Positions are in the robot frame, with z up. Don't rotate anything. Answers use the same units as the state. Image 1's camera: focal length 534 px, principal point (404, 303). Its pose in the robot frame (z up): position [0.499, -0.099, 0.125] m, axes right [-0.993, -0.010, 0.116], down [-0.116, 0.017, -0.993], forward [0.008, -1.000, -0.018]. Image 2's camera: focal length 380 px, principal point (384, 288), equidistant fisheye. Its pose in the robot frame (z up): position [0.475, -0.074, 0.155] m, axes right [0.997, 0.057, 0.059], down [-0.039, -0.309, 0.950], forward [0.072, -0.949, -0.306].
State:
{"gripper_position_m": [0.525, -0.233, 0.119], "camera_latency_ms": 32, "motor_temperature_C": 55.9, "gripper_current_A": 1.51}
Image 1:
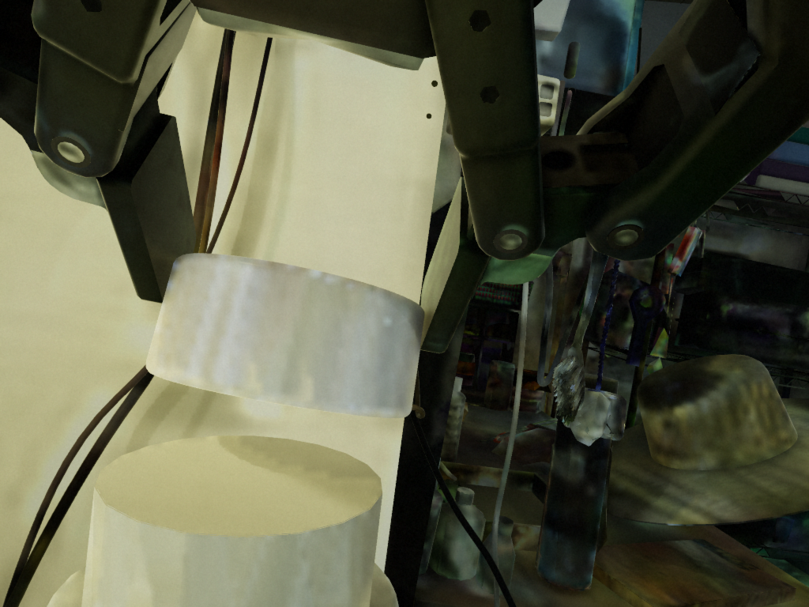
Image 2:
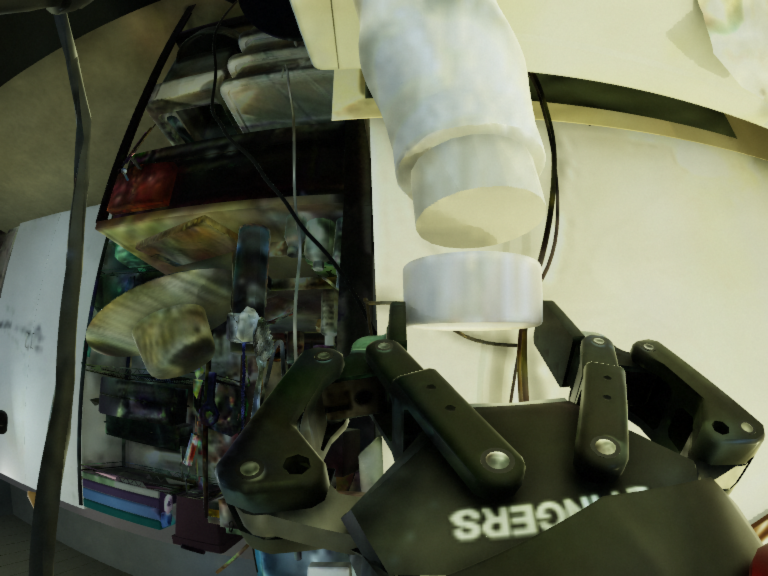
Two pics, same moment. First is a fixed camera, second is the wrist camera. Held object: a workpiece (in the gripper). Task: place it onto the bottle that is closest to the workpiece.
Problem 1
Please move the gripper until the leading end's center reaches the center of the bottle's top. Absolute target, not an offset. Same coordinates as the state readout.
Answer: [0.526, -0.215, 0.106]

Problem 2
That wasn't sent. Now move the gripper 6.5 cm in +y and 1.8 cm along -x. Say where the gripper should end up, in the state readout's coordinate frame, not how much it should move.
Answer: [0.507, -0.168, 0.119]
